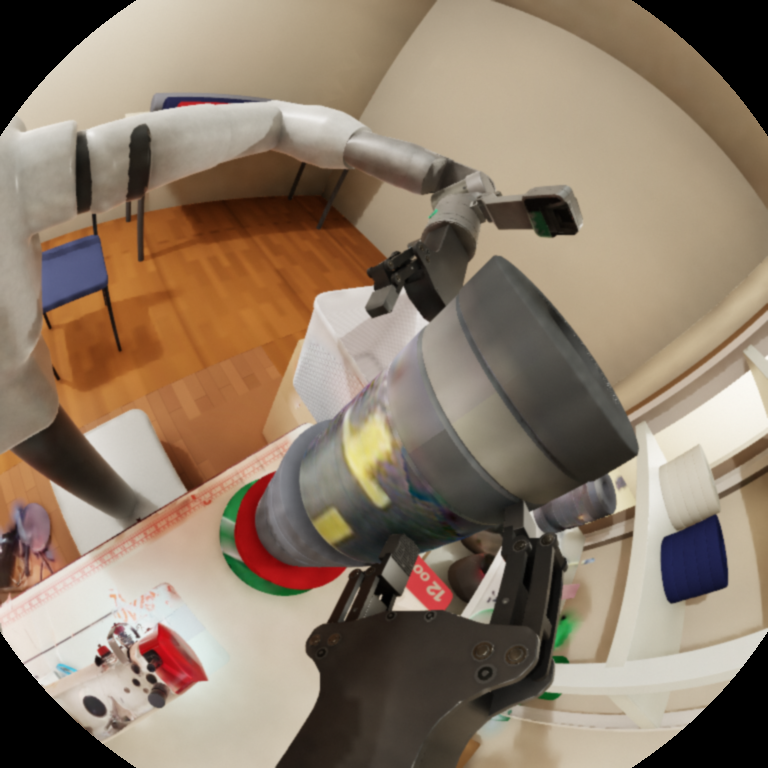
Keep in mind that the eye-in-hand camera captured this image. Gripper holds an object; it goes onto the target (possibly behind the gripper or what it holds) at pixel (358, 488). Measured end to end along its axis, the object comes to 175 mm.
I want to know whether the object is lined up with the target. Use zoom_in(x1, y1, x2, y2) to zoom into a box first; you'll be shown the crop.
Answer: zoom_in(140, 180, 600, 640)
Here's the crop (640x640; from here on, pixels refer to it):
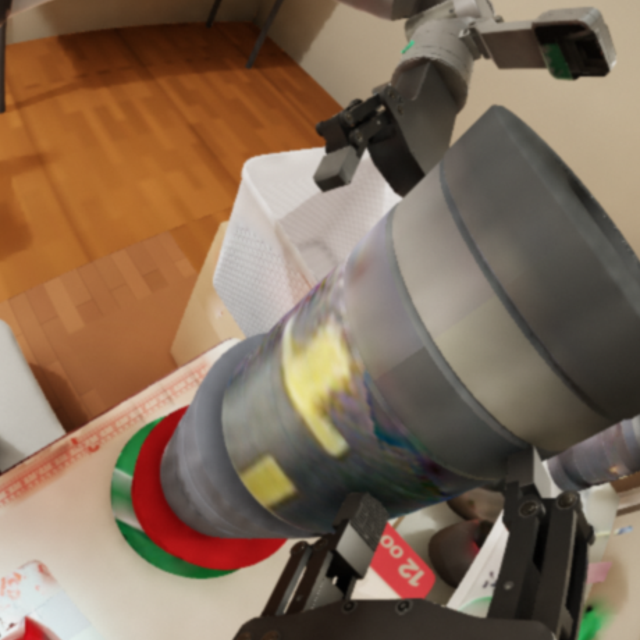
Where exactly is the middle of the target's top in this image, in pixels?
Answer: [303, 428]
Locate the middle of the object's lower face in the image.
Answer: [318, 432]
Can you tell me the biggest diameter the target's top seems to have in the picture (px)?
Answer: 215
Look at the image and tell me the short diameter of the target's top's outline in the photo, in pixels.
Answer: 189
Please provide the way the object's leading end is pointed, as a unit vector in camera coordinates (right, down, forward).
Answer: [-0.58, 0.56, 0.59]
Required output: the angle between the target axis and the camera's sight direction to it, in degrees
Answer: 28
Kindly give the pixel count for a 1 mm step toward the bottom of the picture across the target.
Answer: 1.6
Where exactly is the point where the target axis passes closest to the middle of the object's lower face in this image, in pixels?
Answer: [315, 421]
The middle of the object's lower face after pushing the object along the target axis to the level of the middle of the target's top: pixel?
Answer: [306, 438]
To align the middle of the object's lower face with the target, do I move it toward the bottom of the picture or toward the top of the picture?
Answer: up
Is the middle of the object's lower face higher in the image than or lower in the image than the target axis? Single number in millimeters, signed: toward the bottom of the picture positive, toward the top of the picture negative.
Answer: 6
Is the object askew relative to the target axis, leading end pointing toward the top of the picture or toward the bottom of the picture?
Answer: down
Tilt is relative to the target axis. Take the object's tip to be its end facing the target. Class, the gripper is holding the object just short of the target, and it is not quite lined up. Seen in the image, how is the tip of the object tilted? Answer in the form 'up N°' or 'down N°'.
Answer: down 7°
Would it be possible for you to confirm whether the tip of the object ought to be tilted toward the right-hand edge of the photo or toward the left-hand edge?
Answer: It ought to be tilted toward the right-hand edge.
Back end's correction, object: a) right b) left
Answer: b
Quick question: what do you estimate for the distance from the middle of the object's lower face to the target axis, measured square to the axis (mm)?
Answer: 6
